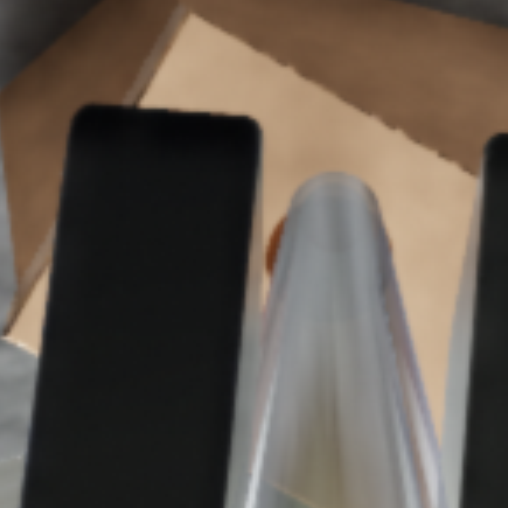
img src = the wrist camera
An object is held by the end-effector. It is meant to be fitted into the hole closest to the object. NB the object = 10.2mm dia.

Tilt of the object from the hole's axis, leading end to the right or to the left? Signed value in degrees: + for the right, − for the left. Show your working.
Leading end at [334, 218]
50 mm back along its center line: [334, 263]
If it were straight, that would be at [384, 274]
The difference has a component of 49.8 px to the left
At about 11.29 px/mm, that's 49.8 / 11.29 = 4.4 mm
Its tail end leans asin(4.4 / 50) = 5° that way, so its leading end points to the right
Final answer: +5
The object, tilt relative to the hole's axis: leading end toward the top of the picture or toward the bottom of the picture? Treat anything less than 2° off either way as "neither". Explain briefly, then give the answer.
Leading end at [334, 218]
50 mm back along its center line: [334, 263]
If it were straight, that would be at [384, 274]
The difference has a component of 11.6 px toward the top of the picture
At about 11.26 px/mm, that's 11.6 / 11.26 = 1.0 mm
Its tail end leans asin(1.0 / 50) = 1° that way, so its leading end points toward the bottom of the picture
Final answer: neither
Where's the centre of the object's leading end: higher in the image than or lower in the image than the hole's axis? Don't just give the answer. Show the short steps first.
Leading end at [334, 218], hole at [330, 259]
Gap along the axis ≈ 0.6 mm
Pushed straight in, it lands at [333, 217]
Its miss has a component of 42.5 px toward the top of the picture
Scale that way ≈ 9.14 px/mm
Offset = 42.5 / 9.14 = 4.6 mm
Final answer: higher
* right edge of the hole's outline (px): [393, 259]
